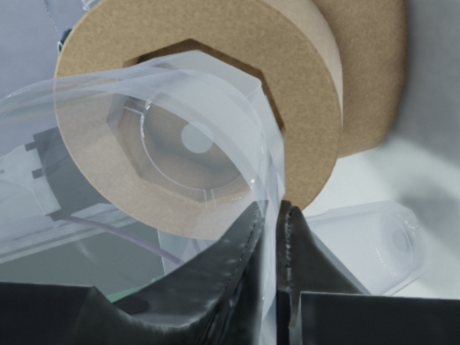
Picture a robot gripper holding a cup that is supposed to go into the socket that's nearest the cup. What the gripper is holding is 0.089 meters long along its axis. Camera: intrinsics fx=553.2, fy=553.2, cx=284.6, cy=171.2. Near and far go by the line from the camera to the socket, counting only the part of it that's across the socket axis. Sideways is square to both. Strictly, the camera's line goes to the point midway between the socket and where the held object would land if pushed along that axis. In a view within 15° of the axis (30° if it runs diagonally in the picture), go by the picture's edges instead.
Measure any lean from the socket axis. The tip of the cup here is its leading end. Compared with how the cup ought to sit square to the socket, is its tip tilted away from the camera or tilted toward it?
Away from the camera
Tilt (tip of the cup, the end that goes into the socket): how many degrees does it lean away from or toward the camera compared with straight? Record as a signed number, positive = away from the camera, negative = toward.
9°
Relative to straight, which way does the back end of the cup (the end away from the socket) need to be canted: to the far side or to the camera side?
Far side
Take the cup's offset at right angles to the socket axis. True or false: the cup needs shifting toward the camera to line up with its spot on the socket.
False
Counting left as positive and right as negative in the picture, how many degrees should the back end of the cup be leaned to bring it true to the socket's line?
-6°
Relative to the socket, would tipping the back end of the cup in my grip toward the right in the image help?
Yes
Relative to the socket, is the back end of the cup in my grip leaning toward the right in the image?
No
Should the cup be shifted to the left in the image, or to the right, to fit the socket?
It should be shifted to the left.
